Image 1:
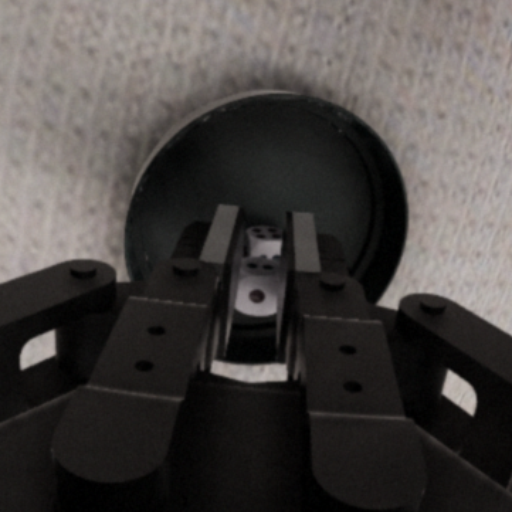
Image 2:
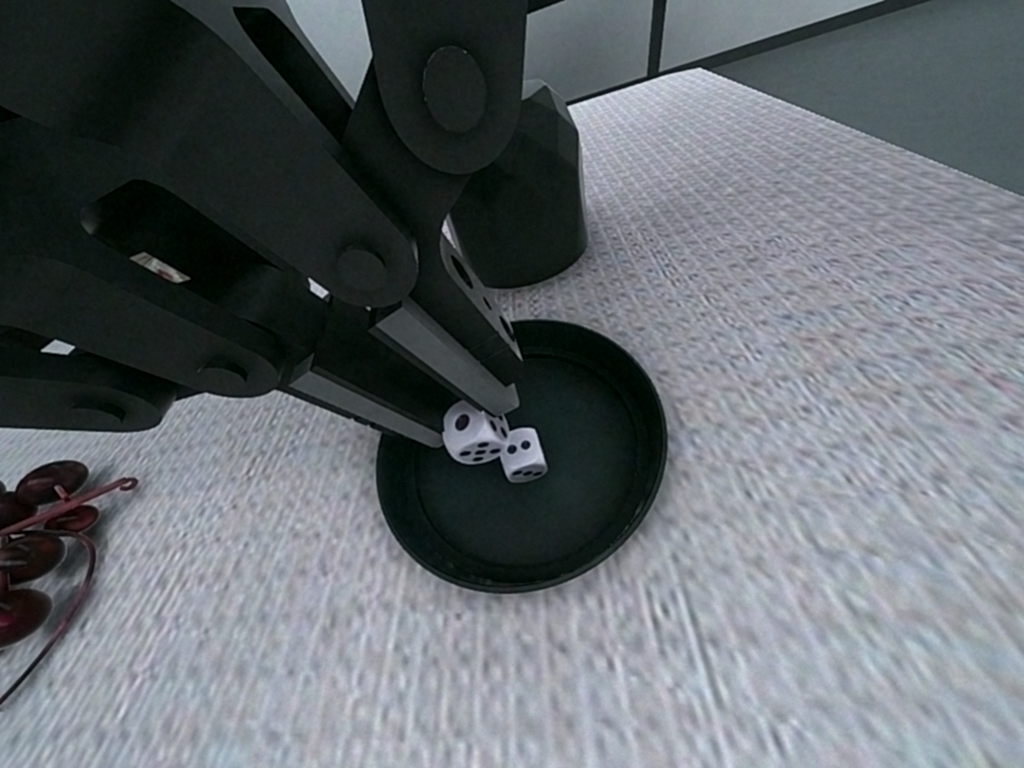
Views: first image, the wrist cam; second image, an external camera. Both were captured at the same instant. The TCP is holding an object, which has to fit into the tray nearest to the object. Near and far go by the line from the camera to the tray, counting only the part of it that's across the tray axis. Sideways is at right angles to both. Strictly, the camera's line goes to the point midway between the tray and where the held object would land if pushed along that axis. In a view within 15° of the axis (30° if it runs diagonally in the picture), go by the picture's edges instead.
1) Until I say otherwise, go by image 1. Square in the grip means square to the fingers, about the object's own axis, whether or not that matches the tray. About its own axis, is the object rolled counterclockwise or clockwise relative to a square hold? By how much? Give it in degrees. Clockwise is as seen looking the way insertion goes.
0 degrees

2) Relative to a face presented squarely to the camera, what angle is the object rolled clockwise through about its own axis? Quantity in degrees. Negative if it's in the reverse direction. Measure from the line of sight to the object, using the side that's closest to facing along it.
0

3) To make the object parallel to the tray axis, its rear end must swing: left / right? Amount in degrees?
right, 15 degrees

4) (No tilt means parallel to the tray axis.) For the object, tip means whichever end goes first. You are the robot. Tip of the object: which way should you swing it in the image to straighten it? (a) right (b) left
b

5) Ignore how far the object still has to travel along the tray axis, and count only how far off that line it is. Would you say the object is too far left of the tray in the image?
Yes

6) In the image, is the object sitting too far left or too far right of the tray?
Left

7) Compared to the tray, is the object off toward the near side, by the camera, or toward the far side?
Toward the far side, 3.7 mm.

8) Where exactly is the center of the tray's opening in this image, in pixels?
[274, 241]

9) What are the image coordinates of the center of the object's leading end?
[259, 275]

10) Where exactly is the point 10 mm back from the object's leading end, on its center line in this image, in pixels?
[257, 293]

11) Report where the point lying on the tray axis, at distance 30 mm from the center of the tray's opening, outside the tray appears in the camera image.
[307, 290]

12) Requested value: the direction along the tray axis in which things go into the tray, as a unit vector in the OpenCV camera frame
[-0.24, -0.26, 0.94]

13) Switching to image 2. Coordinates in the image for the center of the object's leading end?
[489, 437]

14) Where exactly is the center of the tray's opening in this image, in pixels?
[507, 418]

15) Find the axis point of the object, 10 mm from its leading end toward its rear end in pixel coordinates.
[465, 424]

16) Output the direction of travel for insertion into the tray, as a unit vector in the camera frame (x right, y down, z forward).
[0.23, 0.58, 0.78]

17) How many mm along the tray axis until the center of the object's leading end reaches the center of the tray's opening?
5.7 mm

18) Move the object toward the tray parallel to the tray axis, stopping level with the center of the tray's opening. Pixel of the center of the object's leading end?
[495, 447]

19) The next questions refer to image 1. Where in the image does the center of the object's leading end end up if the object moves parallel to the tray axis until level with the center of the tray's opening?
[254, 267]

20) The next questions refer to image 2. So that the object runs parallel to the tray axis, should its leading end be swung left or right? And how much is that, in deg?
left, 16 degrees
